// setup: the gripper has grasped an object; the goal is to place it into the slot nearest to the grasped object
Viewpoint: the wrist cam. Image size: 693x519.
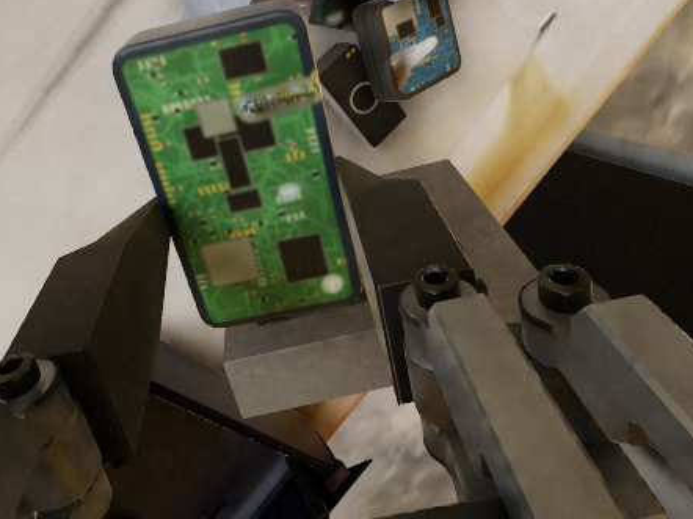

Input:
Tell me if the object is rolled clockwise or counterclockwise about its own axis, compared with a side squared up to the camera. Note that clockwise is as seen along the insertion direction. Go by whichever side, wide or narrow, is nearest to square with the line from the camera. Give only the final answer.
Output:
Clockwise

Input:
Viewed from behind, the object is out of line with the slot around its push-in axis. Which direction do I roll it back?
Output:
Counterclockwise

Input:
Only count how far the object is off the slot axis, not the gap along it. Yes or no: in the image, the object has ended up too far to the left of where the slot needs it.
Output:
Yes

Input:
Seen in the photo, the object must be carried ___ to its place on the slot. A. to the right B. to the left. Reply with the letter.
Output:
A

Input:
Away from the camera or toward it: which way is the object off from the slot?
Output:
toward

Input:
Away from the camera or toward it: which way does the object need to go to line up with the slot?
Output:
away

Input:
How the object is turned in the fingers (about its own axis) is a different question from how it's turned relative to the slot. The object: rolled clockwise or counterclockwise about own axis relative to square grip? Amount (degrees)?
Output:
2° clockwise
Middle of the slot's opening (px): (321, 294)
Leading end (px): (283, 299)
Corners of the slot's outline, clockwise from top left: (255, 293), (381, 264), (394, 296), (256, 327)
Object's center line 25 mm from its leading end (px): (260, 215)
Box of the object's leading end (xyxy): [210, 267, 359, 333]
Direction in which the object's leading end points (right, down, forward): [0.23, 0.89, 0.39]
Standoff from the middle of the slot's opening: 21 mm
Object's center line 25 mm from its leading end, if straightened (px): (259, 215)
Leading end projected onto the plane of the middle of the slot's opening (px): (302, 362)
